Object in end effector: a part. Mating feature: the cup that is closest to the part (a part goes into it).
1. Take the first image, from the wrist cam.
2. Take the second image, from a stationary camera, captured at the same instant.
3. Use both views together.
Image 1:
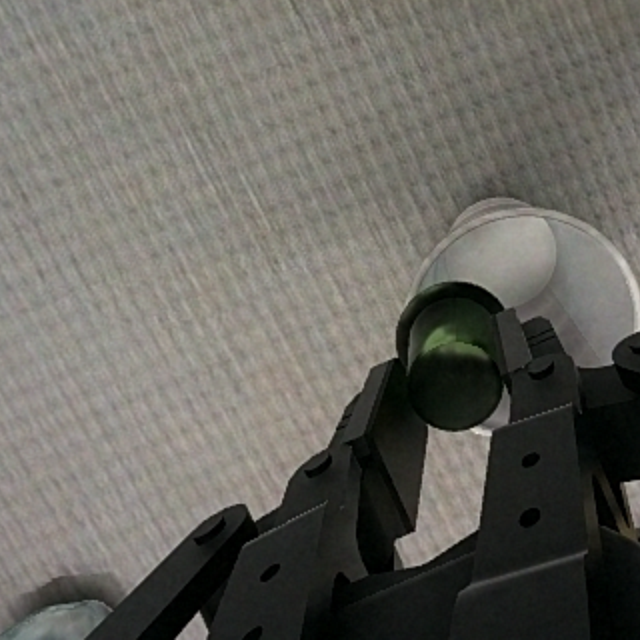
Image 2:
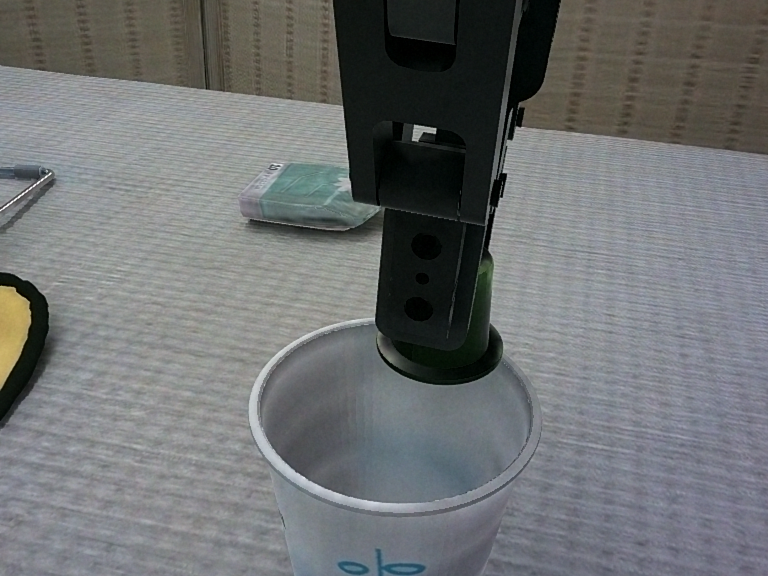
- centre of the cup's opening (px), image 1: (524, 327)
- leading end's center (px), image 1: (454, 337)
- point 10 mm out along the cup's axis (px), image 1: (529, 342)
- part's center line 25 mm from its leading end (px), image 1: (455, 381)
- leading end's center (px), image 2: (439, 345)
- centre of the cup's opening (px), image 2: (394, 397)
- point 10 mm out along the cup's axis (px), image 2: (396, 366)
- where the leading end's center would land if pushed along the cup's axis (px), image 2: (438, 356)
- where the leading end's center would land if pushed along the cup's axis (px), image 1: (454, 331)
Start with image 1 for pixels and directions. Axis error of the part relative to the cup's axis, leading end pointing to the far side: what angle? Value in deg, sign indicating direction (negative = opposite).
-0.3
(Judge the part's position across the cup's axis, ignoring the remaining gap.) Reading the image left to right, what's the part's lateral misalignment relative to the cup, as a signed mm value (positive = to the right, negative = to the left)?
-21.1 mm
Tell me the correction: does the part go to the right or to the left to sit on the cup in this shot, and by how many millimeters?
To the right, 21.1 millimeters
